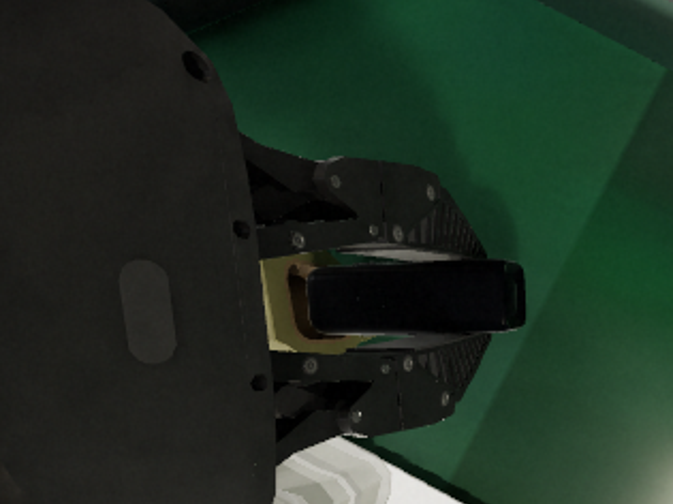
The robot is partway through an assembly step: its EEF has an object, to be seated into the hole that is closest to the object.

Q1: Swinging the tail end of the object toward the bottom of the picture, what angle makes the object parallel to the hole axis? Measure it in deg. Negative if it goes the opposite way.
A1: -7
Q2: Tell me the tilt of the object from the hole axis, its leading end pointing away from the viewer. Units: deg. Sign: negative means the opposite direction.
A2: 10
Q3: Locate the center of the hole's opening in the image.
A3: (320, 302)
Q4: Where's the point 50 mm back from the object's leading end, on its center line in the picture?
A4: (424, 298)
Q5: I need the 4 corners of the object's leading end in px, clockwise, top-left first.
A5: (301, 269), (351, 273), (356, 327), (307, 332)
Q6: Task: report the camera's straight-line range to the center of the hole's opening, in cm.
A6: 24.7 cm
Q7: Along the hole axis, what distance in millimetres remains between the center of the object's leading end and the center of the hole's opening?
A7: 5.0 mm
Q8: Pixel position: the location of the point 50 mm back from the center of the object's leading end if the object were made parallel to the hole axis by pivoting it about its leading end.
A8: (431, 282)
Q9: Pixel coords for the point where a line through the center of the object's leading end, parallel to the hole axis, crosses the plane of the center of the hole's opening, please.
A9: (321, 302)
